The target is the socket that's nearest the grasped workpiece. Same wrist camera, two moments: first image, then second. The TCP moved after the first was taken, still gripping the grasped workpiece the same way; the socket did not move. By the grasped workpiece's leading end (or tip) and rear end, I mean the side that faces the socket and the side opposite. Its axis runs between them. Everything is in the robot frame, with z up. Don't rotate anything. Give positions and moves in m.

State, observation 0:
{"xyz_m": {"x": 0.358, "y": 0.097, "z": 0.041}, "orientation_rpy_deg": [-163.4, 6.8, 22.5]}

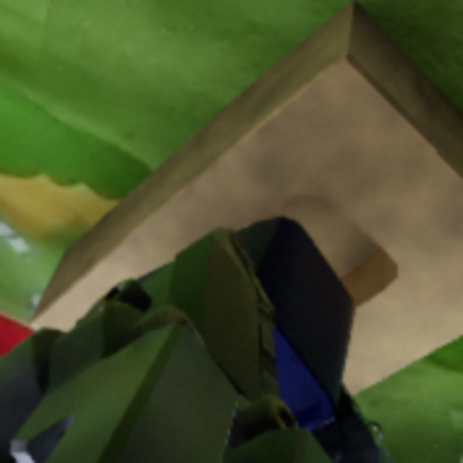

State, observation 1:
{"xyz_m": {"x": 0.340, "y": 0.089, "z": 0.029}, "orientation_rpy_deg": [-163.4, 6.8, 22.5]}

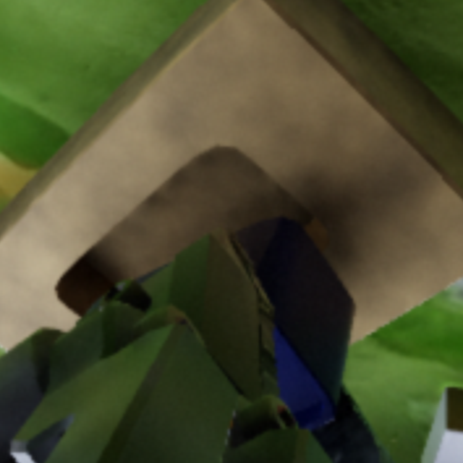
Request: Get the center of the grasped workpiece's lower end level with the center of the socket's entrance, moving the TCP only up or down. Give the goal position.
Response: {"x": 0.340, "y": 0.089, "z": 0.026}
